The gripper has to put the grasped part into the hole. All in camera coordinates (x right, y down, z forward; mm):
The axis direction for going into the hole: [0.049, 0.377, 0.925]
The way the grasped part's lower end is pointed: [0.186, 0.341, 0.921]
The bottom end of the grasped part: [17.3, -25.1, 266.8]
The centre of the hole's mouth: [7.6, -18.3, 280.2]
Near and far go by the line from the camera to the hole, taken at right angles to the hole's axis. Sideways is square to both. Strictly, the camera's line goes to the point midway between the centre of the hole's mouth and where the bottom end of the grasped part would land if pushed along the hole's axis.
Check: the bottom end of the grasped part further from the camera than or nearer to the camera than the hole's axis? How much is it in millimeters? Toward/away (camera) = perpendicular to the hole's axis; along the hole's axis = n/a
Further, 1 mm

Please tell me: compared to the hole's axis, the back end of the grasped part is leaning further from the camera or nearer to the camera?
Nearer

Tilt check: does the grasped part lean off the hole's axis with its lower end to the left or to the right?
Right

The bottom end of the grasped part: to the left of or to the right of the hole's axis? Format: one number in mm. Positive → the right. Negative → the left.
10
